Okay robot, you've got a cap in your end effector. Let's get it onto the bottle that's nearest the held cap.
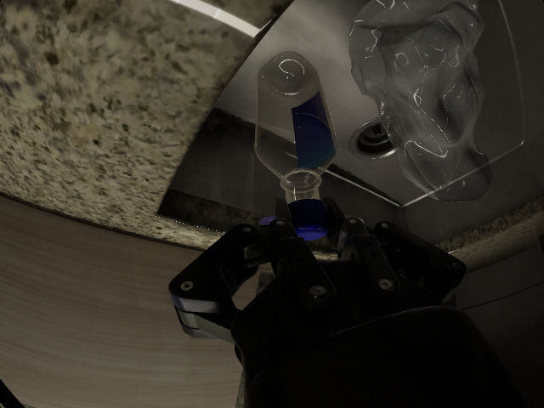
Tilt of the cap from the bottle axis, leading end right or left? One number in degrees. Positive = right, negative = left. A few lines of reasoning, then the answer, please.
Leading end at (305, 208)
10 mm back along its center line: (306, 221)
If it were straight, that would be at (306, 221)
The difference has a component of 0.0 px right
At about 1.46 px/mm, that's 0.0 / 1.46 = 0.0 mm
Its tail end leans asin(0.0 / 10) = 0° that way
Answer: 0

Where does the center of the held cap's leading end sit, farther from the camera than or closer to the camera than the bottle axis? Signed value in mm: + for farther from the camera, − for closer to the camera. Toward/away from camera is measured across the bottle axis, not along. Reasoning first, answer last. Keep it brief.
Leading end at (305, 208), bottle at (303, 206)
Gap along the axis ≈ 4.3 mm
Pushed straight on, it lands at (305, 203)
Its miss has a component of 3.4 px closer to the camera
Scale that way ≈ 0.63 px/mm
Offset = 3.4 / 0.63 = 5.4 mm
Answer: -5.4
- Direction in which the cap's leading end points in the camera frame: [-0.03, -0.89, 0.45]
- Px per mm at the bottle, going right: 1.4
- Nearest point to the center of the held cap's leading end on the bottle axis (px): (303, 211)
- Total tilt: 1°
